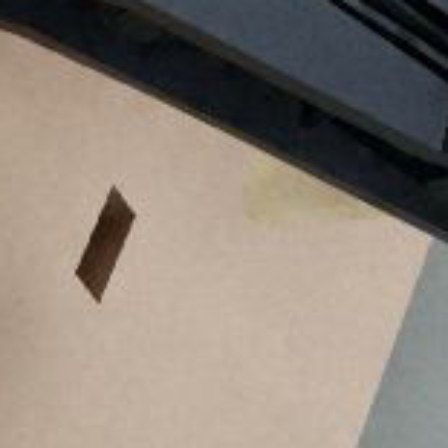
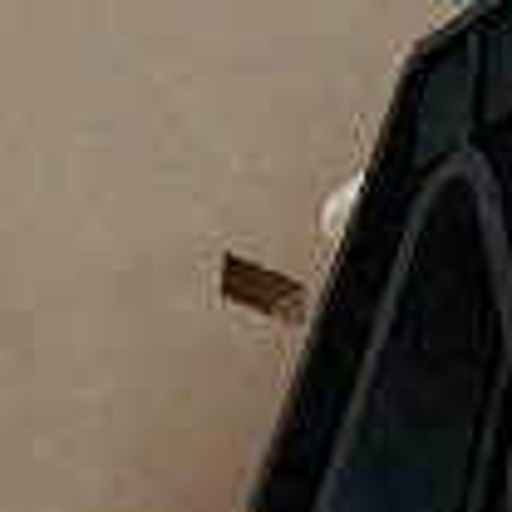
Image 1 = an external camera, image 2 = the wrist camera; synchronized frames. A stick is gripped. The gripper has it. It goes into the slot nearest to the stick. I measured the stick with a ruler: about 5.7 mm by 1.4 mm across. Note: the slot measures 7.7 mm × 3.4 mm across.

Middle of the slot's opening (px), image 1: x=105, y=244
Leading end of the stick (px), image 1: x=245, y=191
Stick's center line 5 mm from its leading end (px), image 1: x=313, y=184
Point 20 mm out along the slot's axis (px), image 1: x=365, y=232
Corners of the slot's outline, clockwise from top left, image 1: x=113, y=183, x=136, y=215, x=98, y=305, x=74, y=272
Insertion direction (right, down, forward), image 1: [-0.89, 0.00, 0.46]
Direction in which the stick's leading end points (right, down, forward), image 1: [-0.91, 0.06, 0.41]
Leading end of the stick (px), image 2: x=341, y=239
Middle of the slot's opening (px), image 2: x=264, y=290
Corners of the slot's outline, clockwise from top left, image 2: x=223, y=250, x=306, y=284, x=305, y=329, x=220, y=296
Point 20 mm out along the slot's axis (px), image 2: x=457, y=168
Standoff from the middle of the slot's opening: 11 mm
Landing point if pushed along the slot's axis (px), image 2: x=237, y=304
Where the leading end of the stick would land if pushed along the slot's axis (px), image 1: x=104, y=199
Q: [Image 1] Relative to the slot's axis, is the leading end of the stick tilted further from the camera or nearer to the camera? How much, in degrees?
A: Nearer, 4°
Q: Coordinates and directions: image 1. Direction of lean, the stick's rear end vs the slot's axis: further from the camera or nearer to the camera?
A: Further
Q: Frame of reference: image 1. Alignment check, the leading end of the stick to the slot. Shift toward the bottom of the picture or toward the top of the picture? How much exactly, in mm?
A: Down, 3 mm
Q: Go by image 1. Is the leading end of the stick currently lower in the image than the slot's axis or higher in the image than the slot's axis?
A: Higher
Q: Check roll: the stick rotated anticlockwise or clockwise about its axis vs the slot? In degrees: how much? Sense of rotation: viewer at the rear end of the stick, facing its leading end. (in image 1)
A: 0°
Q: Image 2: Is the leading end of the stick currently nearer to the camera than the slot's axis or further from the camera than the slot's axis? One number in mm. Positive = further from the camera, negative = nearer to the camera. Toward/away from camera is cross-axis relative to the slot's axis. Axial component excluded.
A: -3
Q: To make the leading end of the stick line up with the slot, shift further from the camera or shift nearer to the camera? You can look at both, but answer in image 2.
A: Further
